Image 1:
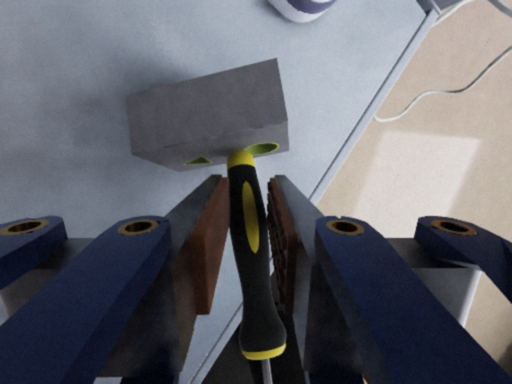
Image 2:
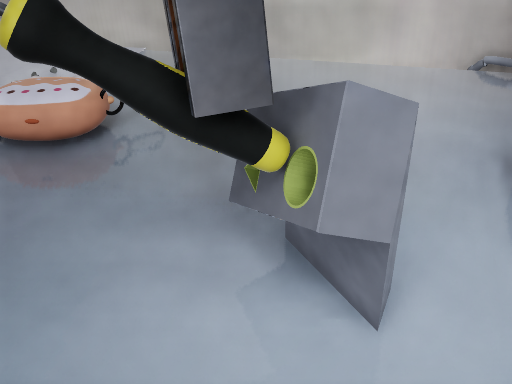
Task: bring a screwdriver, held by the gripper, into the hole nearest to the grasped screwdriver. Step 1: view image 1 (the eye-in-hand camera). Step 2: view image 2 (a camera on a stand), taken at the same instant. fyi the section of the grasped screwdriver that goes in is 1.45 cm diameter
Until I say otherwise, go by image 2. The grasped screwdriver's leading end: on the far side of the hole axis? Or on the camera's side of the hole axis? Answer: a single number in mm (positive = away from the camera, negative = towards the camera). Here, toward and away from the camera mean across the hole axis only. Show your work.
Image 2: leading end at (282, 157), hole at (299, 177)
Image 1: leading end at (239, 153), hole at (260, 149)
Let g be the gap along the axis, d the offset away from image 2's camera, and s the offset downward in image 2
s ≈ -4.8 mm
In image 2 it looks 6.6 mm out along the axis: 0.86 g + 0.51 d + 0.01 s = 6.6
In image 1 it looks -10.5 mm across the axis (right is positive): -1.0 d + 0.06 s = -10.5
Solving: g = 1.7 mm, d = 10.2 mm
=> 10.2

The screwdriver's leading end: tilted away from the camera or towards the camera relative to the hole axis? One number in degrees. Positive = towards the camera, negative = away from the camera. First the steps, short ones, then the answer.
If it were straight, the screwdriver would be seen about 62° from end-on
It's seen about 62° from end-on
Its rear end leans 62 - 62 = 0°
=> 0

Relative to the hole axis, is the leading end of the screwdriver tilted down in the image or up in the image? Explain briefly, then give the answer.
Leading end at (282, 157)
50 mm back along its center line: (139, 82)
If it were straight, that would be at (125, 123)
The difference has a component of 43.0 px up in the image
At about 3.67 px/mm, that's 43.0 / 3.67 = 11.7 mm
Its rear end leans asin(11.7 / 50) = 14° that way, so its leading end points down in the image
=> down

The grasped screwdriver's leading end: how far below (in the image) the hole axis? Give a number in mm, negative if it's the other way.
-4.8

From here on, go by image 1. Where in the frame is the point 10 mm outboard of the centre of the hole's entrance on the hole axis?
(263, 168)

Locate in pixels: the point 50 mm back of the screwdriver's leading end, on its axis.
(252, 258)

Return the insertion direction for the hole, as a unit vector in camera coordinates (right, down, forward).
[-0.15, -0.98, 0.12]

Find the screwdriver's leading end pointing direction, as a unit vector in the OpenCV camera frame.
[-0.13, -0.93, 0.35]

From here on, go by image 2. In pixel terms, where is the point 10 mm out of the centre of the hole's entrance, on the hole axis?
(270, 171)

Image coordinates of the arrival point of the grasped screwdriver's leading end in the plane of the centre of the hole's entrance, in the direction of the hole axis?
(287, 158)

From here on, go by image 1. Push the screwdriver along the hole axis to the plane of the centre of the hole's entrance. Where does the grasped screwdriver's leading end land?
(238, 150)

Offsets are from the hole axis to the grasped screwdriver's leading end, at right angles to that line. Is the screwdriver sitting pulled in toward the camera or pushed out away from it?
Pulled in toward the camera, 3.8 mm.
